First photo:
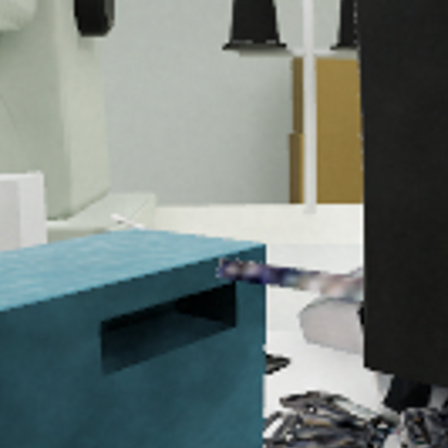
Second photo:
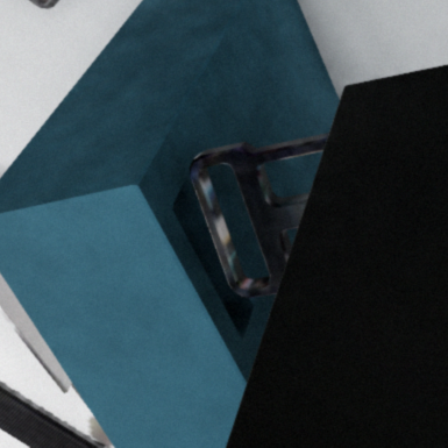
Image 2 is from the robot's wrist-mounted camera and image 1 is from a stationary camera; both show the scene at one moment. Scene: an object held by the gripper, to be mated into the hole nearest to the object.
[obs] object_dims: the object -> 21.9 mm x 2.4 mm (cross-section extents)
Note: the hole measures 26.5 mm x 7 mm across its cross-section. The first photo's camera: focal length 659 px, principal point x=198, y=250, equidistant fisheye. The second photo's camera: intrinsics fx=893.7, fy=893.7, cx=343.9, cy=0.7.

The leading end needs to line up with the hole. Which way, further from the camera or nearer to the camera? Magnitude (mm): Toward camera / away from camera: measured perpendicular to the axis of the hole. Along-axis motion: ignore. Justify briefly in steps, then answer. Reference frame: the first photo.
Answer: The first photo: leading end at x=259, y=271, hole at x=176, y=324
The second photo: leading end at x=211, y=228, hole at x=214, y=260
Let g be the gap along the axis, d the offset away from the first photo's camera, and s the offset downward in the first photo
s ≈ -9.1 mm
In the first photo it looks 9.3 mm out along the axis: 0.76 g + 0.65 d + 0.04 s = 9.3
In the second photo it looks -4.3 mm across the axis (down is positive): -0.94 d - 0.33 s = -4.3
Solving: g = 6.1 mm, d = 7.8 mm
=> nearer, 7.8 mm
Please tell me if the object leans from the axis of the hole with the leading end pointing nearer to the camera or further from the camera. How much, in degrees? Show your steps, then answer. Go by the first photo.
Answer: If it were straight, the object would be seen about 56° from end-on
It's seen about 56° from end-on
Its tail end leans 56 - 56 = 0°
=> 0 degrees
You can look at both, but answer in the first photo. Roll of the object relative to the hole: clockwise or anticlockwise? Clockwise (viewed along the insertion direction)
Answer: clockwise
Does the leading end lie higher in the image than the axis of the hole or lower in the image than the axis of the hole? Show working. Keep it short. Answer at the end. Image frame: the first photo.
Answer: Leading end at x=259, y=271, hole at x=176, y=324
Gap along the axis ≈ 6.1 mm
Pushed straight in, it lands at x=224, y=266
Its miss has a component of 66.0 px toward the top of the picture
Scale that way ≈ 7.25 px/mm
Offset = 66.0 / 7.25 = 9.1 mm
=> higher
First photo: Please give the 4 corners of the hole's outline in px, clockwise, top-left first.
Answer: x=98, y=321, x=236, y=280, x=237, y=325, x=102, y=377
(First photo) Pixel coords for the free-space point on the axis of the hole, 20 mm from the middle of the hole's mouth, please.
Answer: x=305, y=354
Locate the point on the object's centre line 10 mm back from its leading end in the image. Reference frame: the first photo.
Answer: x=323, y=281
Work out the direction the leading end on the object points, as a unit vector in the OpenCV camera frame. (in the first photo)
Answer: [-0.76, -0.11, 0.64]
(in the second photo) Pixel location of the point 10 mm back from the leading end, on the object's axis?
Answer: x=276, y=215
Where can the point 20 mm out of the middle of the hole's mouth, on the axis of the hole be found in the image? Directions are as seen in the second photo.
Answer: x=335, y=238
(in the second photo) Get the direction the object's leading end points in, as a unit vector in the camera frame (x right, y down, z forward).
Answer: [-0.92, 0.25, 0.29]
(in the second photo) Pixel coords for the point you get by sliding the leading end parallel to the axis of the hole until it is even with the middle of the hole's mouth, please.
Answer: x=173, y=235
